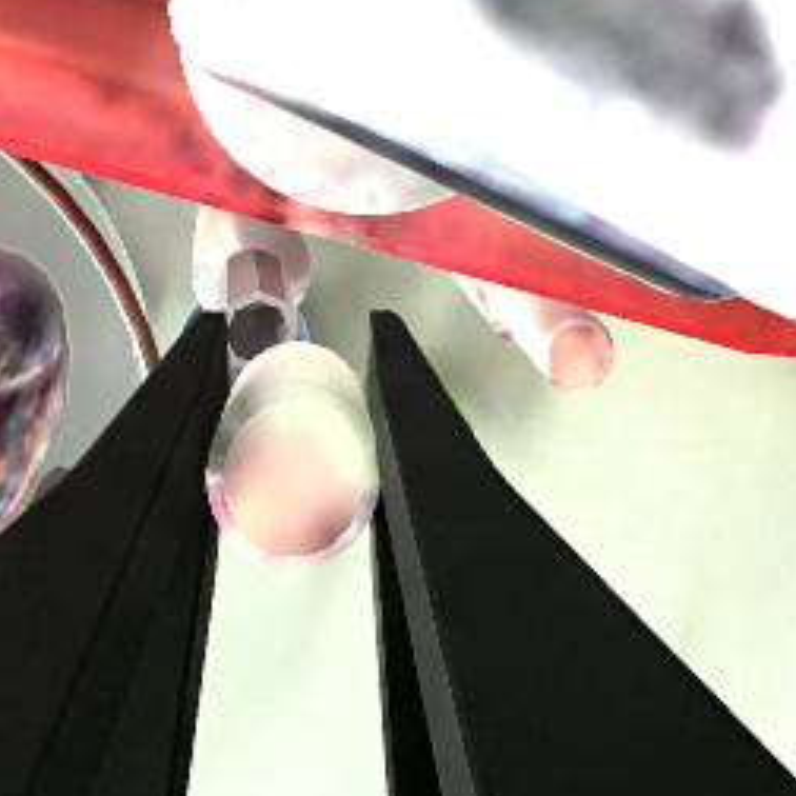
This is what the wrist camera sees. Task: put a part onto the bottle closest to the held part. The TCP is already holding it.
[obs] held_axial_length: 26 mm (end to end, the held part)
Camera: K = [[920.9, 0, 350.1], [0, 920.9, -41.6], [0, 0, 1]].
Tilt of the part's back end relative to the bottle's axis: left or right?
Left
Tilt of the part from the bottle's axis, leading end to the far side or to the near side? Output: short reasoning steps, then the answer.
If it were straight, the part would be seen about 26° from end-on
It's seen about 12° from end-on
Its back end leans 26 - 12 = 14° to the near side, so its leading end points to the far side
Final answer: Far side
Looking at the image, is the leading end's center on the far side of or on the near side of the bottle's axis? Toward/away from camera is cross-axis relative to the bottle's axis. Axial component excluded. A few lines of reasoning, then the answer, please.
Leading end at (296, 413), bottle at (257, 332)
Gap along the axis ≈ 32.0 mm
Pushed straight on, it lands at (280, 315)
Its miss has a component of 12.6 px to the near side
Scale that way ≈ 6.39 px/mm
Offset = 12.6 / 6.39 = 2.0 mm
Final answer: Near side
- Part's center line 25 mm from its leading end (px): (294, 474)
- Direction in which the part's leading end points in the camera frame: [-0.05, 0.25, 0.97]
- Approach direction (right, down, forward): [-0.14, 0.01, 0.99]
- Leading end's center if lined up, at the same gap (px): (267, 435)
